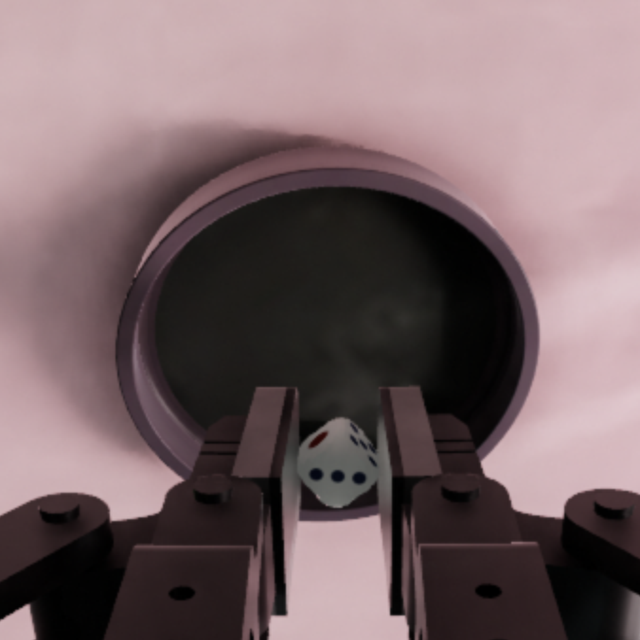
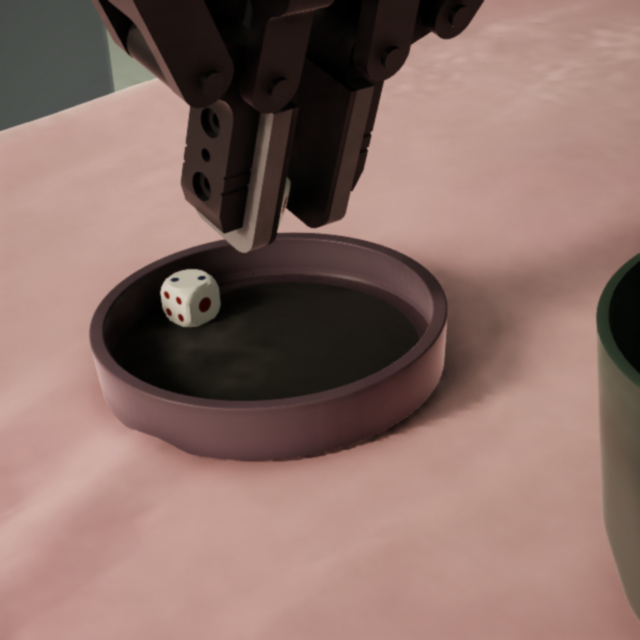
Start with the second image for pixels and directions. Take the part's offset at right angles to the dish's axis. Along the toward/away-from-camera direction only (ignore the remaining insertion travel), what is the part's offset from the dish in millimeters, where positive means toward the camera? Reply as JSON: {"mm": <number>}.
{"mm": -0.8}
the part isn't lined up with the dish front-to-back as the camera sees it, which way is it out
back, away from the camera
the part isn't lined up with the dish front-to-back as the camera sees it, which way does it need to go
forward, toward the camera
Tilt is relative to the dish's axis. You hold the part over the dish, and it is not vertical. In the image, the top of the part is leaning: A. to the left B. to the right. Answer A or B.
B
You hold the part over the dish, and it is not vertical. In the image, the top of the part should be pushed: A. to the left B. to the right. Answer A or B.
A
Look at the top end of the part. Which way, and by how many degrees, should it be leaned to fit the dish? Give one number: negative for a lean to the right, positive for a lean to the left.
+13°
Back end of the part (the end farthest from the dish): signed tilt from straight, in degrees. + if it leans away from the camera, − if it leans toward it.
-9°
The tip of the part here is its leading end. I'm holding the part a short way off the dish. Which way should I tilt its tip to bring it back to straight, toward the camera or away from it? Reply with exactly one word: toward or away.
toward
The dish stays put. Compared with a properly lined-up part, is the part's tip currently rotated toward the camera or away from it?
The tip is rotated 9° away from the camera.
